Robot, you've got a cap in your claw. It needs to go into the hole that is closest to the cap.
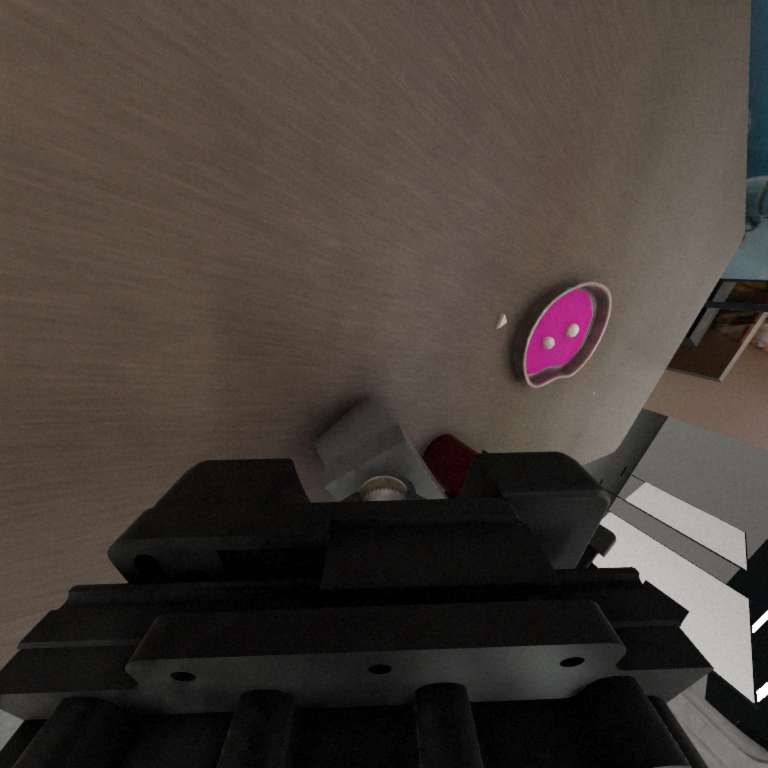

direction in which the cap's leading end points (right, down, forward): [-0.03, -0.39, 0.92]
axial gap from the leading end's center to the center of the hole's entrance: 9.3 mm
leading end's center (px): (383, 494)
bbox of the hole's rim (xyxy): [364, 476, 415, 515]

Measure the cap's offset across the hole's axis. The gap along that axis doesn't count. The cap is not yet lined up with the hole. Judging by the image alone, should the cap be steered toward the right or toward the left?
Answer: Toward the right
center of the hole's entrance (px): (390, 496)

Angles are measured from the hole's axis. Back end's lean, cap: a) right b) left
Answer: b

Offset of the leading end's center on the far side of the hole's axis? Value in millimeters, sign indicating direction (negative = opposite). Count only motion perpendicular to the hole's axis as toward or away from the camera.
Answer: -14.7

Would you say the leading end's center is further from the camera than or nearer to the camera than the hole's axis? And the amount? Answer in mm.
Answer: 14.7 mm nearer

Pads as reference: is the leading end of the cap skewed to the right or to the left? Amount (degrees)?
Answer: Can't tell exactly from this view: somewhere between 15° left and 18° right. A closer look or another angle would help.
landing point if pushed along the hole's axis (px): (380, 482)
